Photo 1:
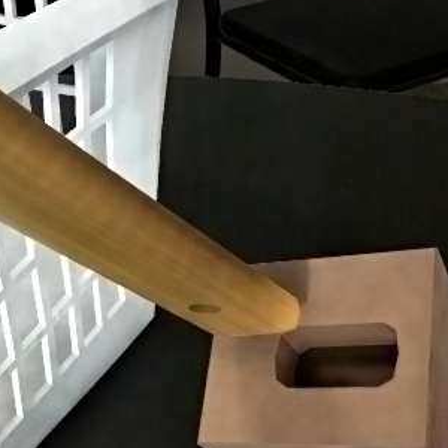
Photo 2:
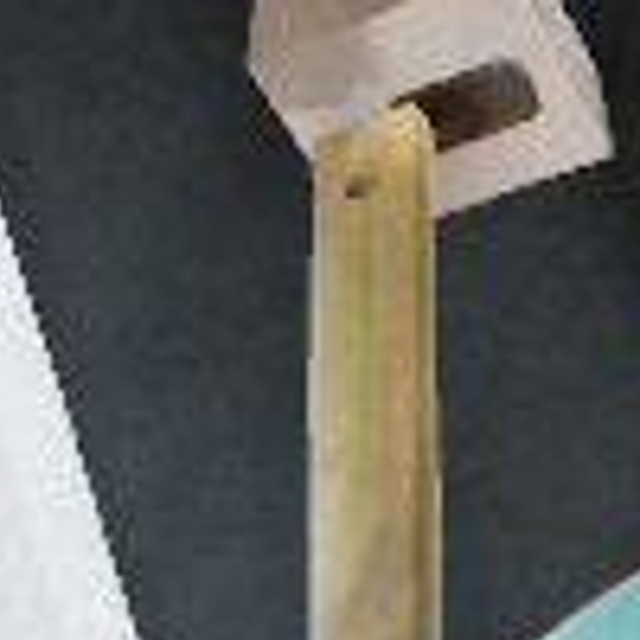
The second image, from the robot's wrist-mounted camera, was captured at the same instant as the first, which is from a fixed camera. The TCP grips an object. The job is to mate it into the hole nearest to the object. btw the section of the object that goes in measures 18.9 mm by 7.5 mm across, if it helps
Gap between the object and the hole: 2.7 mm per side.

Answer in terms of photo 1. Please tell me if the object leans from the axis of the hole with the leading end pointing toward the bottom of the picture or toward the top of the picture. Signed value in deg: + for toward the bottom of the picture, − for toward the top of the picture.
-7
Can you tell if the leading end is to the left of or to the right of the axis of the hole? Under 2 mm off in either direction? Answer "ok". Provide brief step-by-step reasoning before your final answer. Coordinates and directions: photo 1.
Leading end at x=258, y=320, hole at x=334, y=355
Gap along the axis ≈ 6.6 mm
Pushed straight in, it lands at x=270, y=333
Its miss has a component of 62.8 px to the left
Scale that way ≈ 4.93 px/mm
Offset = 62.8 / 4.93 = 12.7 mm
=> Left
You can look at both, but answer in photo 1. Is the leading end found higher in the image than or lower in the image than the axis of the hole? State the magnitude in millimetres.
Higher, 7.3 mm
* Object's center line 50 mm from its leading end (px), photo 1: x=98, y=220
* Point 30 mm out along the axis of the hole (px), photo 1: x=278, y=286
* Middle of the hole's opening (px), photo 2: x=464, y=108
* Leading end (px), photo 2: x=371, y=130
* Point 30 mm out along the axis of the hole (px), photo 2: x=471, y=192
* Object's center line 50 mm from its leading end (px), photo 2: x=372, y=323
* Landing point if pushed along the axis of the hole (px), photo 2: x=371, y=113
